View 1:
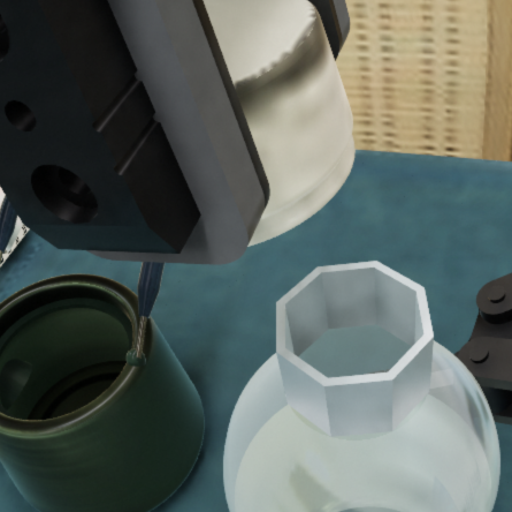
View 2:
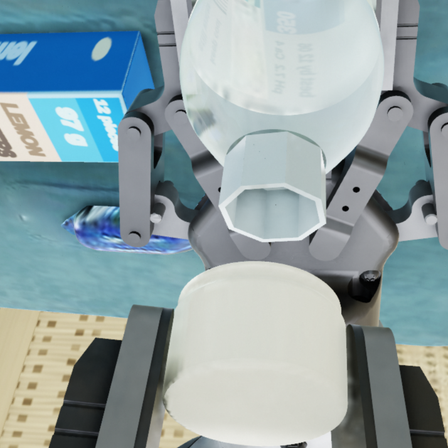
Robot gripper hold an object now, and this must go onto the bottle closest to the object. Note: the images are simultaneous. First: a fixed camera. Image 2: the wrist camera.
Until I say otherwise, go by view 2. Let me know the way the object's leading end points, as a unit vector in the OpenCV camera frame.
[0.05, -0.68, 0.73]
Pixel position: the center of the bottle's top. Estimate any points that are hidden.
(272, 215)
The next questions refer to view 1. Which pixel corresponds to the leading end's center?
(240, 172)
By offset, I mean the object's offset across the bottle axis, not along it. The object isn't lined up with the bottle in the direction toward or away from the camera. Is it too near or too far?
Too far
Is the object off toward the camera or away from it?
away
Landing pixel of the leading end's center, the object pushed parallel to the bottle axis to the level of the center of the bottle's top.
(272, 320)
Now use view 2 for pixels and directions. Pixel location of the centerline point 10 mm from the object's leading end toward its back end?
(256, 360)
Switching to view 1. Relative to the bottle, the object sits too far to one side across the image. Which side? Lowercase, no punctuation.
left
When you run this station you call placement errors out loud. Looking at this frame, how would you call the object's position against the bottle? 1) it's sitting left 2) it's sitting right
1
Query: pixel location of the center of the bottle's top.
(352, 318)
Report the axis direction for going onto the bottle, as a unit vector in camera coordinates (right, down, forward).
[0.16, 0.76, 0.63]
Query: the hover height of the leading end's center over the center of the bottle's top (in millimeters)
30
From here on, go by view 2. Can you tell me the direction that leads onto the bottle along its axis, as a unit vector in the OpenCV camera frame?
[0.06, -0.78, 0.62]
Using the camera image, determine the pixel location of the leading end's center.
(259, 310)
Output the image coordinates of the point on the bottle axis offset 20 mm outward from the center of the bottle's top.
(268, 293)
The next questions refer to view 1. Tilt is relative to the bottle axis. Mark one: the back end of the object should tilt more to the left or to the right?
right
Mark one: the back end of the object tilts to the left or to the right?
left
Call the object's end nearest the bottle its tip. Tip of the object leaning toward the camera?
Yes
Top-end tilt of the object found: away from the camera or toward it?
The top end is tilted 3° away from the camera.
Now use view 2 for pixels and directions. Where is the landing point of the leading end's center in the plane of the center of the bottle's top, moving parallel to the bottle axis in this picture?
(267, 182)
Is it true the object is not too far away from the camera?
Yes
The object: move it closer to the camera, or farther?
Farther
